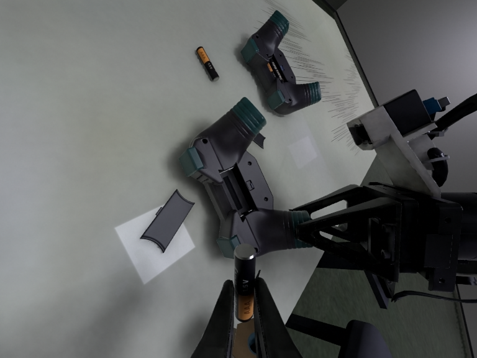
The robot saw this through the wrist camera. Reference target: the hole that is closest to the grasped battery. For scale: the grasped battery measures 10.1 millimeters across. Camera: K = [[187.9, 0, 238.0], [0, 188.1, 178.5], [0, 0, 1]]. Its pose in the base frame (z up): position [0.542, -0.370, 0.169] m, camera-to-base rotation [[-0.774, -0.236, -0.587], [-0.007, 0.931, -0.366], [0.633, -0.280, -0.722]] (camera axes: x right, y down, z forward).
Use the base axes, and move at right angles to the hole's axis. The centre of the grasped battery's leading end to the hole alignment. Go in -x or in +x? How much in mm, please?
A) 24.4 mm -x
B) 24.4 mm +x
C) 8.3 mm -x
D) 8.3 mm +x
C

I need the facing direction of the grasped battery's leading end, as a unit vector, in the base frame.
[-0.44, 0.72, -0.53]

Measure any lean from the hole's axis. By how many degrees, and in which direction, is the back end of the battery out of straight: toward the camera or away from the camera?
2°, away from the camera

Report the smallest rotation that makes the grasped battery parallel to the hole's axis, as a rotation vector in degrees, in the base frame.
[-1, 0, 1]

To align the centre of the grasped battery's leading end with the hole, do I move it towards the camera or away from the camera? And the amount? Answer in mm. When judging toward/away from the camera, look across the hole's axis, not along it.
4.0 mm away

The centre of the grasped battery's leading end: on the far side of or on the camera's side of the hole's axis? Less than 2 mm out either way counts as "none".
Camera's side

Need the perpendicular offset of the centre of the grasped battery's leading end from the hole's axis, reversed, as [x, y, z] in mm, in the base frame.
[-8.3, -2.3, 4.0]
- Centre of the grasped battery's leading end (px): [243, 314]
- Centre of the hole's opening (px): [257, 343]
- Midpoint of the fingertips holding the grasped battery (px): [244, 287]
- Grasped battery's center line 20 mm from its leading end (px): [244, 288]
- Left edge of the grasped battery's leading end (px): [234, 313]
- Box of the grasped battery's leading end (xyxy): [234, 305, 252, 324]
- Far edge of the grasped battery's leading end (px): [244, 305]
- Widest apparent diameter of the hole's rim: 21 px
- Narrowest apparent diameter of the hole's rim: 17 px
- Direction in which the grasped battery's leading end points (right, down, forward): [0.00, 0.93, 0.38]
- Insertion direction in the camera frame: [0.01, 0.91, 0.41]
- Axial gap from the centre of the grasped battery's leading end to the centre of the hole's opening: 34.7 mm
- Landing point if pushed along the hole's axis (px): [243, 349]
